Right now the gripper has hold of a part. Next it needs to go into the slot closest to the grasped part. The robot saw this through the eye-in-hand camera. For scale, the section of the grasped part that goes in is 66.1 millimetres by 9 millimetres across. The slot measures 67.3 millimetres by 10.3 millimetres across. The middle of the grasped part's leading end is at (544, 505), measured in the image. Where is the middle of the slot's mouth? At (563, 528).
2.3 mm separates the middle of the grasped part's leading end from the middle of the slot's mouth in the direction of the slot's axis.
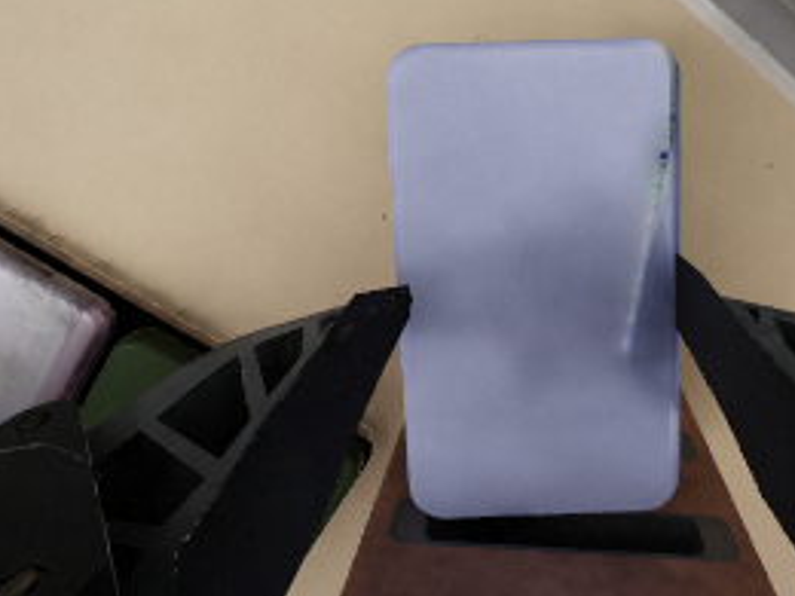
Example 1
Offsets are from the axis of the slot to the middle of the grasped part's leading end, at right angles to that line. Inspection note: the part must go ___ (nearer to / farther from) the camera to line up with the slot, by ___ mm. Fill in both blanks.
Nearer to, 4 mm
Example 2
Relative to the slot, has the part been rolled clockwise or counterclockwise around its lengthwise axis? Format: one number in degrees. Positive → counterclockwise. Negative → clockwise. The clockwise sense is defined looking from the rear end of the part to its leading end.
+1.2
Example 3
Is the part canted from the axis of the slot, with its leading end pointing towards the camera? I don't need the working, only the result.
Yes
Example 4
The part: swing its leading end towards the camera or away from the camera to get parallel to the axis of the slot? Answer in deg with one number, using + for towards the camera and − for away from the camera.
-2.5
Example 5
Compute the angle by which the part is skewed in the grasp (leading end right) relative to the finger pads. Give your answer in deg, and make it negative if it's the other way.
+0.3
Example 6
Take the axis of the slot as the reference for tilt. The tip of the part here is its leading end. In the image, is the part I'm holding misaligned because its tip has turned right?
Yes
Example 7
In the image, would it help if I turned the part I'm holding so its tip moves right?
No
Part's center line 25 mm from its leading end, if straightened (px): (550, 415)
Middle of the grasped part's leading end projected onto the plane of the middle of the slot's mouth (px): (543, 513)
